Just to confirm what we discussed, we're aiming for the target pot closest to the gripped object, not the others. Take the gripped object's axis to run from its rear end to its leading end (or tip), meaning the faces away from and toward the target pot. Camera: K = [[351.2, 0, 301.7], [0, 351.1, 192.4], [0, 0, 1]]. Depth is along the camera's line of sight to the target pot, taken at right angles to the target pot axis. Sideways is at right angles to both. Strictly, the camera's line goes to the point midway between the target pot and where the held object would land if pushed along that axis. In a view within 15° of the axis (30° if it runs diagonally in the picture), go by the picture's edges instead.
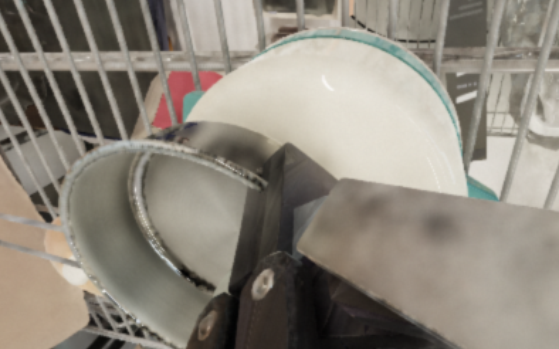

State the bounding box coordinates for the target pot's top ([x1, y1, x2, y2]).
[178, 81, 451, 315]
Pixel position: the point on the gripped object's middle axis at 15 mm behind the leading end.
(220, 256)
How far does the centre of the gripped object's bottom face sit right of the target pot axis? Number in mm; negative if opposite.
-19.9
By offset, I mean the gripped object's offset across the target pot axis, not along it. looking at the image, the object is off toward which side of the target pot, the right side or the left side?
the left side
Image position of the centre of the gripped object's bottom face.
(239, 228)
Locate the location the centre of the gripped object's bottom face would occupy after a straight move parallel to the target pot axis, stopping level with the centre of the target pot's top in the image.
(254, 207)
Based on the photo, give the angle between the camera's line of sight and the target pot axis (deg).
40
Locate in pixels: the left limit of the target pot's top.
(181, 152)
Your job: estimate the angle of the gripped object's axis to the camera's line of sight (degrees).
49
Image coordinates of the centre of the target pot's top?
(303, 221)
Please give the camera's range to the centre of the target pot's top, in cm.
14.0 cm
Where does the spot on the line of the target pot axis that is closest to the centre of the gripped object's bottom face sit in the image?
(293, 243)
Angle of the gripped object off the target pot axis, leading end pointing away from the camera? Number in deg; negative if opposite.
-3
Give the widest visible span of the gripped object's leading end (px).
236
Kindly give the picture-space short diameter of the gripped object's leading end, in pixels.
159
